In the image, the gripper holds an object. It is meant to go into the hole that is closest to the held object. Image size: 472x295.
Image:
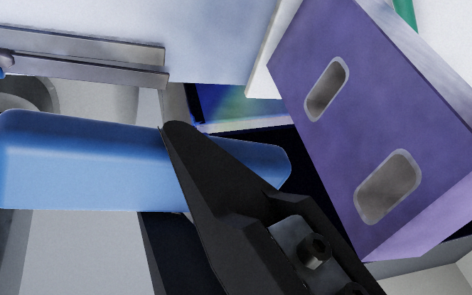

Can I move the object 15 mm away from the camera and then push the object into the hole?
Not yet. That move goes the wrong way. Shift the object 15 mm towards the camera. Then push it straight in.
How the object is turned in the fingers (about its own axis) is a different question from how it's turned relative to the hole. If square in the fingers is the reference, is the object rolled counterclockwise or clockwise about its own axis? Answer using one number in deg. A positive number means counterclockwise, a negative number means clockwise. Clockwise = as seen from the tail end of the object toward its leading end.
0.5
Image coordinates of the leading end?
(274, 180)
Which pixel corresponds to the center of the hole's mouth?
(384, 187)
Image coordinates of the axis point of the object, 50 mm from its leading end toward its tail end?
(89, 165)
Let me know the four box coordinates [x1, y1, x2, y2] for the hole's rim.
[357, 154, 415, 219]
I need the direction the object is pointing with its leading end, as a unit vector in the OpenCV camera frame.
[0.83, 0.13, 0.54]
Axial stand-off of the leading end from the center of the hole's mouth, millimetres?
32 mm
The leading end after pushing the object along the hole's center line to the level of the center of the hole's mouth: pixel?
(350, 185)
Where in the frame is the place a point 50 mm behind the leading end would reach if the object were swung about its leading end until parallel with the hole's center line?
(89, 168)
